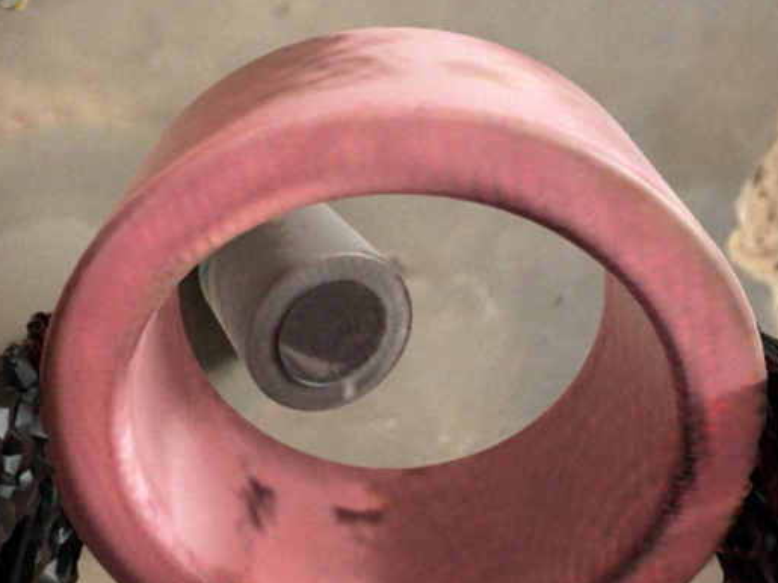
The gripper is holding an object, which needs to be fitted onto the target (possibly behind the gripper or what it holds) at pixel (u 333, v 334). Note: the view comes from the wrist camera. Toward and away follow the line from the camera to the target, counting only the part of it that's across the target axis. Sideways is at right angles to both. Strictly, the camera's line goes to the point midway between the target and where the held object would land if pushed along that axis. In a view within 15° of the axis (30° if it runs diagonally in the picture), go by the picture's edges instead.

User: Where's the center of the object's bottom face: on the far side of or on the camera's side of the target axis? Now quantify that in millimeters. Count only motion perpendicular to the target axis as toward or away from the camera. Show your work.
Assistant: Leading end at [388, 298], target at [333, 334]
Gap along the axis ≈ 18.8 mm
Pushed straight on, it lands at [332, 241]
Its miss has a component of 69.6 px towards the camera
Scale that way ≈ 5.52 px/mm
Offset = 69.6 / 5.52 = 12.6 mm
Final answer: 12.6 mm to the camera's side
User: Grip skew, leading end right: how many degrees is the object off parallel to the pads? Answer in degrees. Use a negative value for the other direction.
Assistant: 0
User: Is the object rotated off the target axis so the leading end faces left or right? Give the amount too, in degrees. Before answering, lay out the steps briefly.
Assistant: Leading end at [388, 298]
20 mm back along its center line: [392, 394]
If it were straight, that would be at [470, 379]
The difference has a component of 68.0 px left
At about 9.41 px/mm, that's 68.0 / 9.41 = 7.2 mm
Its tail end leans asin(7.2 / 20) = 21° that way, so its leading end points right
Final answer: 21° right
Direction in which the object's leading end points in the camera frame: [0.04, -0.40, 0.92]
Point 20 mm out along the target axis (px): [391, 406]
